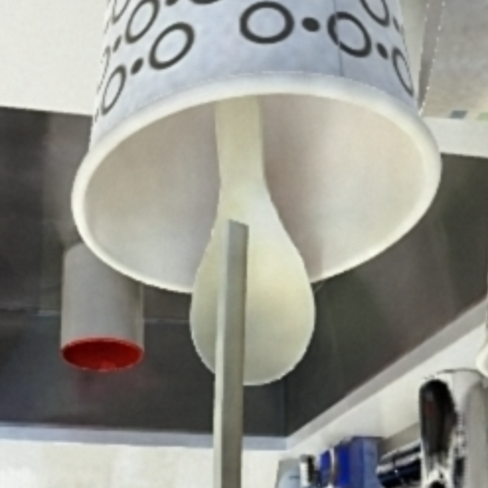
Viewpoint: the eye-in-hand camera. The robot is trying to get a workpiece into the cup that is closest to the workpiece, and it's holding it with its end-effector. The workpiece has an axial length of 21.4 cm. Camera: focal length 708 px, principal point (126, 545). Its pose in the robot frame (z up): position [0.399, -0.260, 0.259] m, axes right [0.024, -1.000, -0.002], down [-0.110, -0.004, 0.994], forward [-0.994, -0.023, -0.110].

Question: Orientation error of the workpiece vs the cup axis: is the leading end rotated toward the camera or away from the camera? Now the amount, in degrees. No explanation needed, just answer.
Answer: toward, 1 deg
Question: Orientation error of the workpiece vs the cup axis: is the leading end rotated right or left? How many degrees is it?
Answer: right, 1 deg
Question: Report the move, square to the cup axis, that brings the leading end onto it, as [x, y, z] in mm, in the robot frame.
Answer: [0.9, -3.2, 0.0]
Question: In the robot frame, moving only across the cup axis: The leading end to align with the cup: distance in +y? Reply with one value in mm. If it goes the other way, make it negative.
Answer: -3.2
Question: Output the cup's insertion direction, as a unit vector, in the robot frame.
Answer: [0.00, 0.00, -1.00]
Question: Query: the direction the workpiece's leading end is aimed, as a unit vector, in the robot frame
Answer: [0.01, -0.02, -1.00]
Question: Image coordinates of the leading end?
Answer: (234, 225)
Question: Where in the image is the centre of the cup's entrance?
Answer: (248, 214)
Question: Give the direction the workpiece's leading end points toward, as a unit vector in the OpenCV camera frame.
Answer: [0.02, -1.00, 0.10]
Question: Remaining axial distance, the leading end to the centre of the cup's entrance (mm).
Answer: 2.3 mm
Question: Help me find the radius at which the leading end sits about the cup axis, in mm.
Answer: 3.4 mm
